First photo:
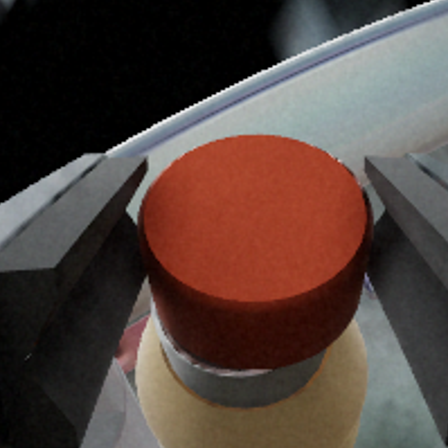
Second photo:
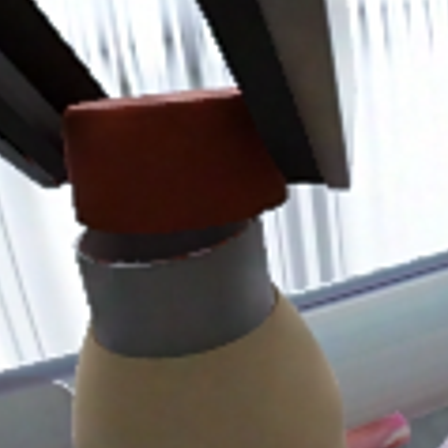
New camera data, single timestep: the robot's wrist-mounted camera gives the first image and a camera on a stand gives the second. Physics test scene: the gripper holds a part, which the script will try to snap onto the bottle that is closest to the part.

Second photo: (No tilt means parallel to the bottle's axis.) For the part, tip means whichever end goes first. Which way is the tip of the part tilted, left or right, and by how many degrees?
Left, 4 degrees

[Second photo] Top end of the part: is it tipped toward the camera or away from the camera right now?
away

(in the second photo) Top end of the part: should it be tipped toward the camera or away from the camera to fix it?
toward

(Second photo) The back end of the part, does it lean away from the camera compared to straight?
Yes

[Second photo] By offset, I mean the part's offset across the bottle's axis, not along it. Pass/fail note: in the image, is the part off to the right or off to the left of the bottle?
Off to the right
